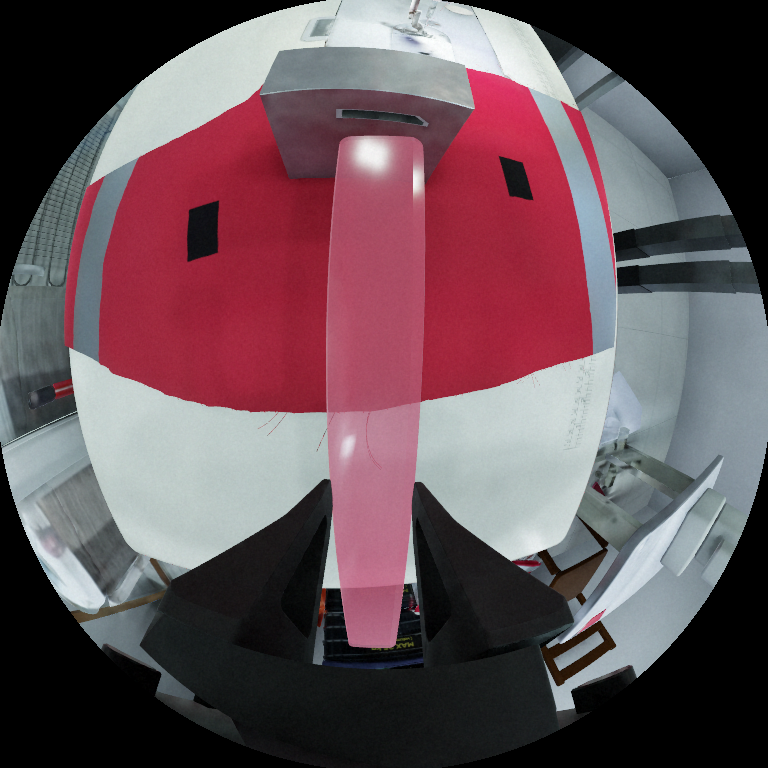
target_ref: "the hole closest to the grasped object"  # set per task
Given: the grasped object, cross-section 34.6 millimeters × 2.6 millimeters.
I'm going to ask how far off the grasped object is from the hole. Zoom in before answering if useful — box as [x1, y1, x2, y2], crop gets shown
[190, 70, 570, 450]
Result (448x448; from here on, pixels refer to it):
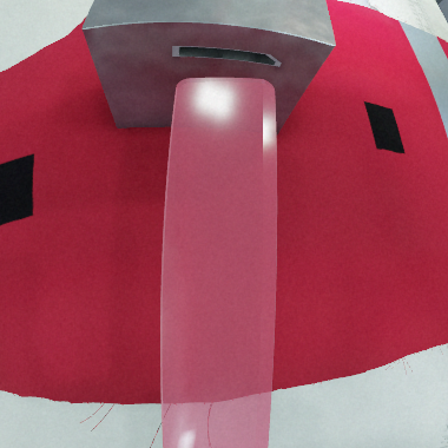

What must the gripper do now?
Twist the grasped object 8 deg clockwise, as seen from its tail end. Shift the grasped object 3.2 mm to the far side. Then guide it straight in.

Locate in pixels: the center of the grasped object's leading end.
(226, 79)

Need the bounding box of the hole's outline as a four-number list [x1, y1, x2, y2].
[178, 46, 275, 64]

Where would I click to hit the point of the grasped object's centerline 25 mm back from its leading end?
(223, 130)

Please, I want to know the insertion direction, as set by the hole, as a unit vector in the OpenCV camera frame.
[0.03, -0.98, -0.20]

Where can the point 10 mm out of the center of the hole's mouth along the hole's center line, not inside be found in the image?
(227, 70)

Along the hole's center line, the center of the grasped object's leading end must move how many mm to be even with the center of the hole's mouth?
18.3 mm

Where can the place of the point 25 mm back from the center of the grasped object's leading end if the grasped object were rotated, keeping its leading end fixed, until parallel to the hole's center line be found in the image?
(223, 131)
